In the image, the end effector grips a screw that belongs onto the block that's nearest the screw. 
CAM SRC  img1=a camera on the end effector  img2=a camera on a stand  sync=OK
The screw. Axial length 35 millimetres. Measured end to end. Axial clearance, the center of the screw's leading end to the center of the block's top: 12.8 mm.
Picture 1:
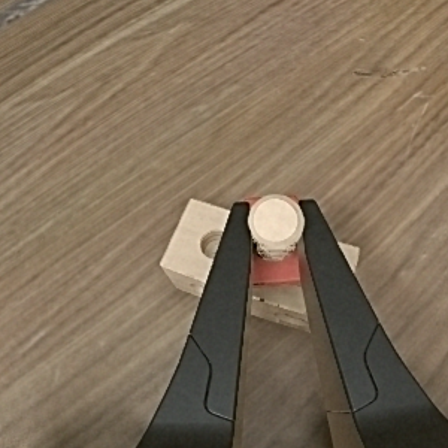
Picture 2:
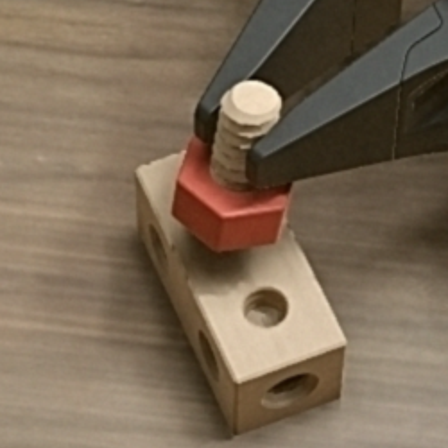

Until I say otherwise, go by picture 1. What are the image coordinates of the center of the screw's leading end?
(272,246)

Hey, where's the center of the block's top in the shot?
(259,258)

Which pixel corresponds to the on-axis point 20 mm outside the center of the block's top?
(256,233)

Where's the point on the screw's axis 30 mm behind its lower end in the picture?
(276,223)

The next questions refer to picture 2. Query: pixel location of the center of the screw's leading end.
(230,207)

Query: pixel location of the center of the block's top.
(238,252)

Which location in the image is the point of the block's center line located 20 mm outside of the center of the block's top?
(239,205)

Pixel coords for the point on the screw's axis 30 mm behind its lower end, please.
(248,114)

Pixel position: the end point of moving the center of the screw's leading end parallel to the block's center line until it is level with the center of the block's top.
(230,237)

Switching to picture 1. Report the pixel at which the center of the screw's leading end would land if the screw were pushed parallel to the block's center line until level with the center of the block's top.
(273,261)

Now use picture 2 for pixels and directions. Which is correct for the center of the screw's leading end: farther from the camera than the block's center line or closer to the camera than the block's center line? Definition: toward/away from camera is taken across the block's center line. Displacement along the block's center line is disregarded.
Farther

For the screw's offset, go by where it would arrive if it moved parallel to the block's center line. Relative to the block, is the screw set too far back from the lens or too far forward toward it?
Too far back from the lens, 4 mm.

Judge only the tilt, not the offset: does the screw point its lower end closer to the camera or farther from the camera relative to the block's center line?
Closer

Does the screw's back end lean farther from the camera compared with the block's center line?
Yes

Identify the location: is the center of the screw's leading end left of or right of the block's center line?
Left

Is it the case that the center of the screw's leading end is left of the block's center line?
Yes
